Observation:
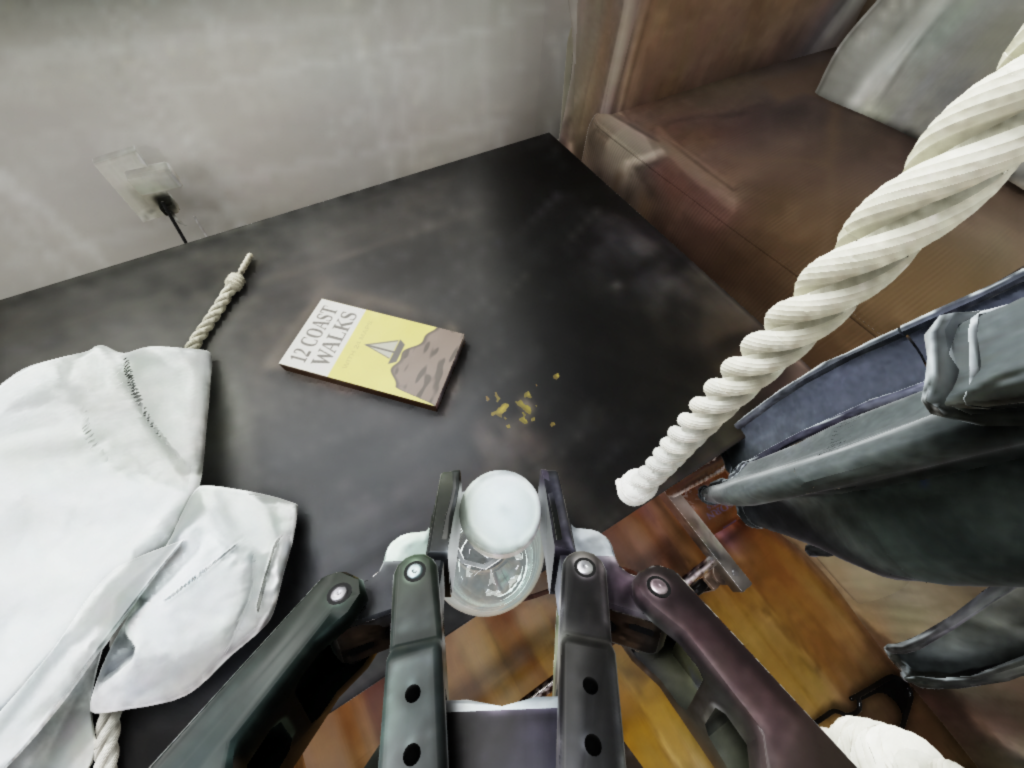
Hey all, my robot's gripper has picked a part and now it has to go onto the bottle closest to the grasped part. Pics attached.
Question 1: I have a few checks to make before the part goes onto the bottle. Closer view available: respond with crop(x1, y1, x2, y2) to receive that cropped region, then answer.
crop(410, 420, 600, 610)
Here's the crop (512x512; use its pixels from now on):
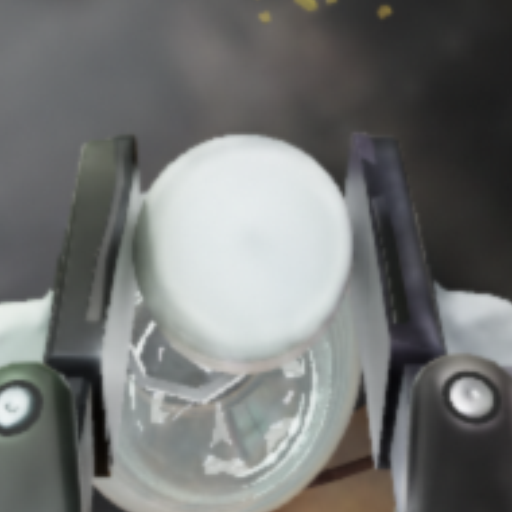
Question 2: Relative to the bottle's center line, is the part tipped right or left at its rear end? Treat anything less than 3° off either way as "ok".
ok
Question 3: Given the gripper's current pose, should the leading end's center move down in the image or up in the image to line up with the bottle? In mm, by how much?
Down, 5.6 mm
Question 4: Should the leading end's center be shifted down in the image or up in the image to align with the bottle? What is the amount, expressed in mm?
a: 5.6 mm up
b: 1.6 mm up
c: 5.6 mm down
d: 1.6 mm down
c
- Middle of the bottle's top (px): [190, 308]
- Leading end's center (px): [244, 260]
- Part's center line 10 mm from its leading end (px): [243, 243]
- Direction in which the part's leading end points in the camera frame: [-0.01, 0.53, 0.85]
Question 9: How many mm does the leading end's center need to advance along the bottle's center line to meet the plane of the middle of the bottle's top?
Hard to tell when looking along the axis: probably 0 to 17 mm. A side view would help.
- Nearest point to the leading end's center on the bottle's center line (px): [188, 302]
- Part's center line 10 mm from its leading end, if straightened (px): [244, 248]
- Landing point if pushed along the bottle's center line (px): [244, 268]
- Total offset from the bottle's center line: 9.5 mm
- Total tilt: 4°
